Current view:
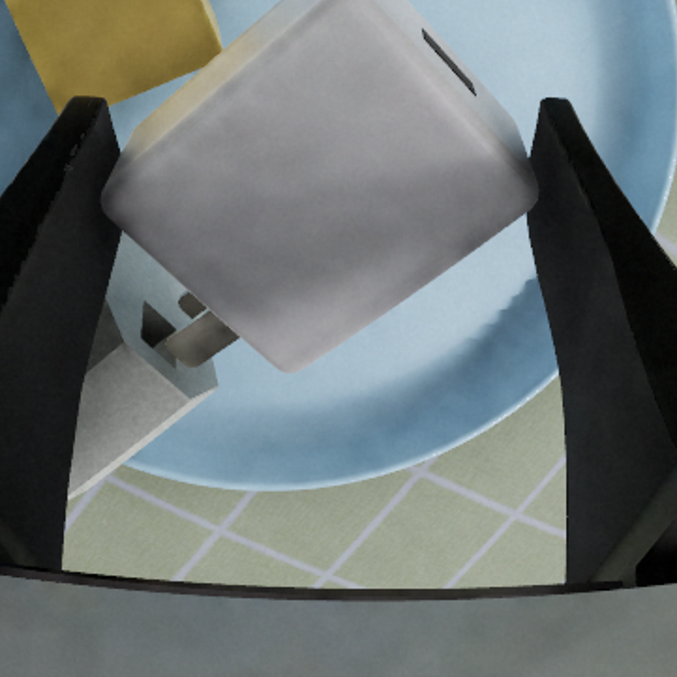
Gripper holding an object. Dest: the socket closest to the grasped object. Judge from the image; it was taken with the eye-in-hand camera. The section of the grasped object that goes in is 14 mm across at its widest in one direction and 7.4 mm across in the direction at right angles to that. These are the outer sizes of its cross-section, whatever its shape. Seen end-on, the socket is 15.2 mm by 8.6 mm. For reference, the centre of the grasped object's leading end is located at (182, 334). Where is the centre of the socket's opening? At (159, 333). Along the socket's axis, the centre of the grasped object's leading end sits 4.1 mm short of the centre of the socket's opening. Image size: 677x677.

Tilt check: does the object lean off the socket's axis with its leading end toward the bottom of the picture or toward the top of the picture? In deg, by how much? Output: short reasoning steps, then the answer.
Leading end at (182, 334)
50 mm back along its center line: (403, 171)
If it were straight, that would be at (398, 148)
The difference has a component of 19.3 px toward the bottom of the picture
At about 6.11 px/mm, that's 19.3 / 6.11 = 3.2 mm
Its back end leans asin(3.2 / 50) = 4° that way, so its leading end points toward the top of the picture
Final answer: Up, 4°
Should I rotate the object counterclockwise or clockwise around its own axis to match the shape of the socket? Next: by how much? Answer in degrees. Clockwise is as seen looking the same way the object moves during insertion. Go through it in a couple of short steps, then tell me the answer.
Across its leading end, its midline runs from (168, 321) to (197, 346)
Matched to the socket, that would run from (168, 321) to (197, 346)
So it's rolled about 0°
Final answer: 0°
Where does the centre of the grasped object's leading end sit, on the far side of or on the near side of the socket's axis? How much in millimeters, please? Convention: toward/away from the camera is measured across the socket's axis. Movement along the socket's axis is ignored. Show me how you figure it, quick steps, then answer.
Leading end at (182, 334), socket at (159, 333)
Gap along the axis ≈ 4.1 mm
Pushed straight in, it lands at (166, 347)
Its miss has a component of 4.0 px to the near side
Scale that way ≈ 1.93 px/mm
Offset = 4.0 / 1.93 = 2.1 mm
Final answer: Near side, 2.1 mm
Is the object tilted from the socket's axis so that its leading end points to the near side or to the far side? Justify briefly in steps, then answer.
If it were straight, the object would be seen about 71° from end-on
It's seen about 58° from end-on
Its back end leans 71 - 58 = 13° to the near side, so its leading end points to the far side
Final answer: Far side
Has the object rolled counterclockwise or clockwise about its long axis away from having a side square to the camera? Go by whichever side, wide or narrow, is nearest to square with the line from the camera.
Counterclockwise
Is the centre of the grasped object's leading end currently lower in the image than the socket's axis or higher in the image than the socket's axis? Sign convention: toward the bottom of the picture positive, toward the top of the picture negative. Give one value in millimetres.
+2.9
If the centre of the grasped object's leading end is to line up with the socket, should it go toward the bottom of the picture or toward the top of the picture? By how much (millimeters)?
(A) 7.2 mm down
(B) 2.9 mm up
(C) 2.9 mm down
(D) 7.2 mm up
B
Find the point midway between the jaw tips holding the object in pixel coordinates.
(321, 139)
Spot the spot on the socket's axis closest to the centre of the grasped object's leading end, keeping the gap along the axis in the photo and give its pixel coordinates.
(175, 319)
